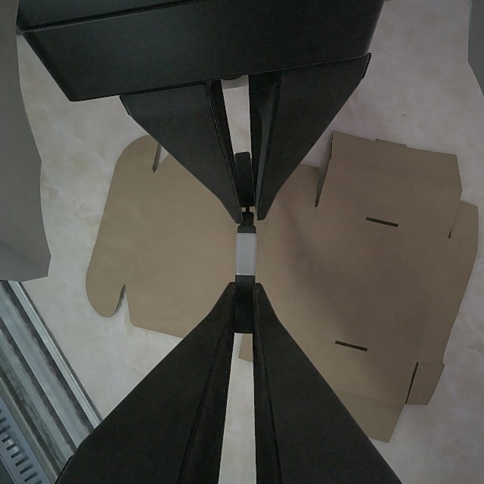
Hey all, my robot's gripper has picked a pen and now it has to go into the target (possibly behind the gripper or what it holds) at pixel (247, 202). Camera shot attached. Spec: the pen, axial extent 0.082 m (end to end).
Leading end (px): (247, 205)
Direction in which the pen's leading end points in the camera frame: [0.04, -0.97, 0.24]
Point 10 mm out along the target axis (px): (249, 214)
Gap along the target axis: 2 mm
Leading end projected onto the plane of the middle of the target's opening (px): (247, 202)
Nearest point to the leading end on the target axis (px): (248, 204)
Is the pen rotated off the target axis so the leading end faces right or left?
Right
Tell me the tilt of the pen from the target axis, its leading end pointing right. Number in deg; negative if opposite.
8
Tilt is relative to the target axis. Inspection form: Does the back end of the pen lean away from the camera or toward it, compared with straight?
The back end leans 4° away from the camera.
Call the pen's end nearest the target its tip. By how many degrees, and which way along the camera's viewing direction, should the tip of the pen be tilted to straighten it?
4° away from the camera
